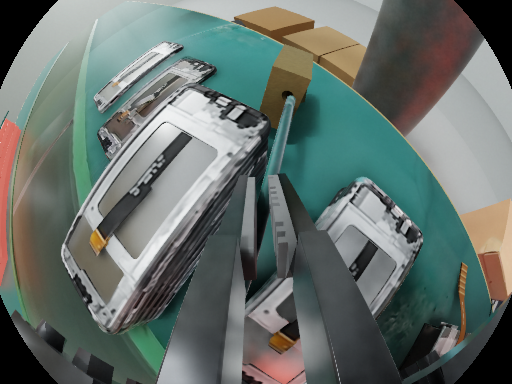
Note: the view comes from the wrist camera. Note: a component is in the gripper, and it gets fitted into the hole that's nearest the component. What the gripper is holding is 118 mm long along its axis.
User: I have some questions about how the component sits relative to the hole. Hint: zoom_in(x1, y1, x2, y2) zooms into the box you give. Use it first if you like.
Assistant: zoom_in(230, 50, 330, 150)
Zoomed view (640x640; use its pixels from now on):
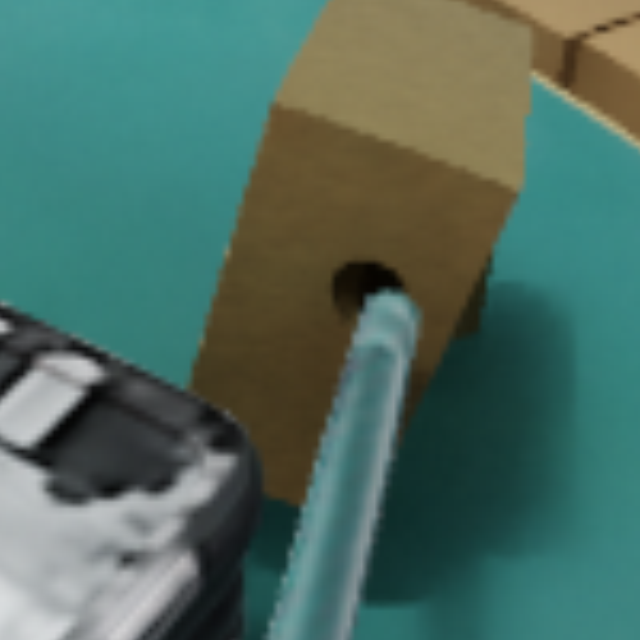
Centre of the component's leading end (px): (393, 313)
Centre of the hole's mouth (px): (369, 298)
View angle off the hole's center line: 31°
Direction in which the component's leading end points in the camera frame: [0.26, -0.89, 0.37]
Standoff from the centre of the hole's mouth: 4.3 mm
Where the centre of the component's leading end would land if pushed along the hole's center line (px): (399, 291)
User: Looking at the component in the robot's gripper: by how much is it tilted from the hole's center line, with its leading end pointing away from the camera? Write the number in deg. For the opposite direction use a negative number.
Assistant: -6
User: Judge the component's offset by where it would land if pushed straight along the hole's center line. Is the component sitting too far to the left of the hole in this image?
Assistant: No
